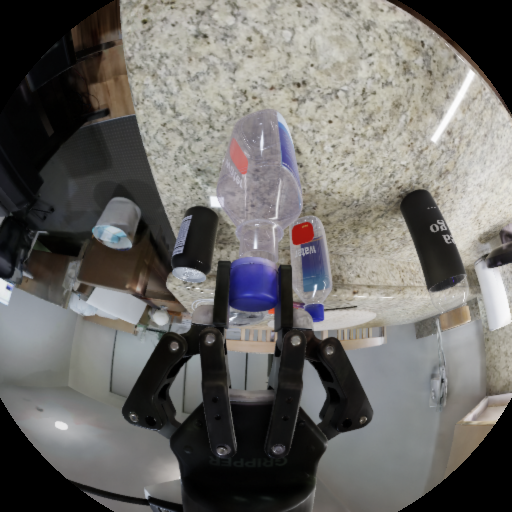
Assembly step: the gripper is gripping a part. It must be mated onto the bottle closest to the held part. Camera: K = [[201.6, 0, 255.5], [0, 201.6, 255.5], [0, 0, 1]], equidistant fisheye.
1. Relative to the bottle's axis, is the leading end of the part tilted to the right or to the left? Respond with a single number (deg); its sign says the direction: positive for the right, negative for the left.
-1
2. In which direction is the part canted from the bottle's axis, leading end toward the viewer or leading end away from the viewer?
Away
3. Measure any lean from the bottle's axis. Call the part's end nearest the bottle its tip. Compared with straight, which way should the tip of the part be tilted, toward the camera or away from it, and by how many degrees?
Toward the camera, 4°
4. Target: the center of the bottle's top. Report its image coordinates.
[258, 259]
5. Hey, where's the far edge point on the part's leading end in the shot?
[253, 280]
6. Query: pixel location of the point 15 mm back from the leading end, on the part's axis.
[252, 292]
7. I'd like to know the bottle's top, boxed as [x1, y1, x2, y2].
[238, 248, 278, 267]
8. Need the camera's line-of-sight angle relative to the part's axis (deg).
61
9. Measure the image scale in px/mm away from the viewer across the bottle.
0.7
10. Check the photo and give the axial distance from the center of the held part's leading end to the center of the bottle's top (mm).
7.3
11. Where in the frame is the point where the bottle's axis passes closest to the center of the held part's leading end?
[258, 269]
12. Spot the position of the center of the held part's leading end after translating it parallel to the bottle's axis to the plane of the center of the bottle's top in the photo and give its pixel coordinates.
[253, 259]
